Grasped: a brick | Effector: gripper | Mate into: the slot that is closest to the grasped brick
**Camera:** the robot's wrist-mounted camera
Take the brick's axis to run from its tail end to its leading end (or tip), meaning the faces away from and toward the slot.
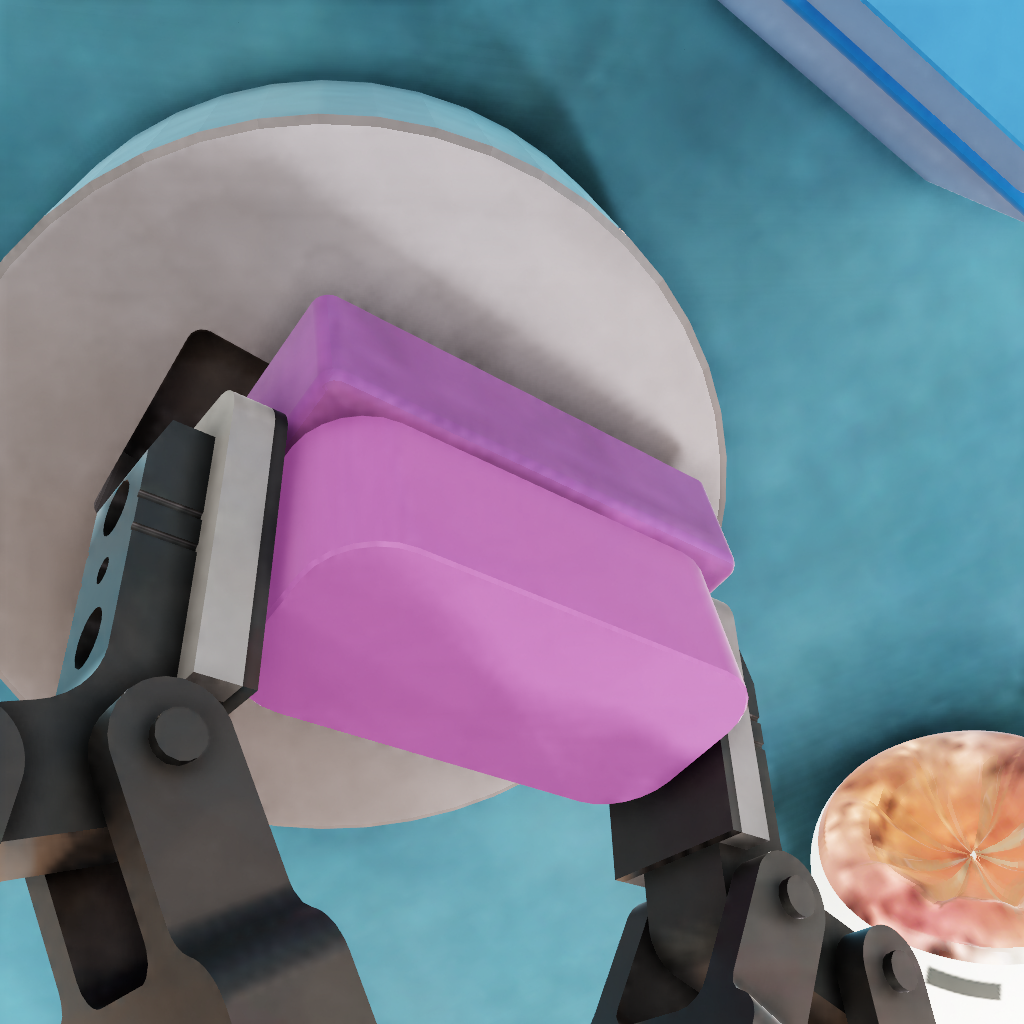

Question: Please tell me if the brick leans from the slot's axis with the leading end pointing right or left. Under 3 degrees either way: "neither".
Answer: neither
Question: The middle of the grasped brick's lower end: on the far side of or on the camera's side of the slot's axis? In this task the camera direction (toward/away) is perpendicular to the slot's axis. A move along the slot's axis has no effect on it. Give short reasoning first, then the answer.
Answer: Leading end at [466, 476], slot at [345, 525]
Gap along the axis ≈ 9.7 mm
Pushed straight in, it lands at [459, 449]
Its miss has a component of 62.9 px towards the camera
Scale that way ≈ 6.09 px/mm
Offset = 62.9 / 6.09 = 10.3 mm
Answer: Camera's side
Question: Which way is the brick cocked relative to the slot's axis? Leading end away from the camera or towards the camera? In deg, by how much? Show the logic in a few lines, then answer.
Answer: Leading end at [466, 476]
30 mm back along its center line: [498, 638]
If it were straight, that would be at [491, 583]
The difference has a component of 61.3 px away from the camera
At about 7.16 px/mm, that's 61.3 / 7.16 = 8.6 mm
Its tail end leans asin(8.6 / 30) = 17° that way, so its leading end points towards the camera
Answer: 17 degrees towards
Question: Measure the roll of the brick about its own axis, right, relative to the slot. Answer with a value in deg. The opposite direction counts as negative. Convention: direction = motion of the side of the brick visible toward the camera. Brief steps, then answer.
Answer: Across its leading end, its midline runs from [255, 382] to [638, 553]
Matched to the slot, that would run from [254, 383] to [639, 553]
So it's rolled about 0°
Answer: 0
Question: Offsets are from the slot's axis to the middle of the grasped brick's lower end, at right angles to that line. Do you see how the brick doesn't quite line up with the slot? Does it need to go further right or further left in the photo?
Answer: It needs to go further left.
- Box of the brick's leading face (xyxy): [196, 286, 709, 617]
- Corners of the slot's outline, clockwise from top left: [195, 323], [585, 538], [470, 692], [88, 511]
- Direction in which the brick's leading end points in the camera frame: [-0.16, -0.68, 0.72]
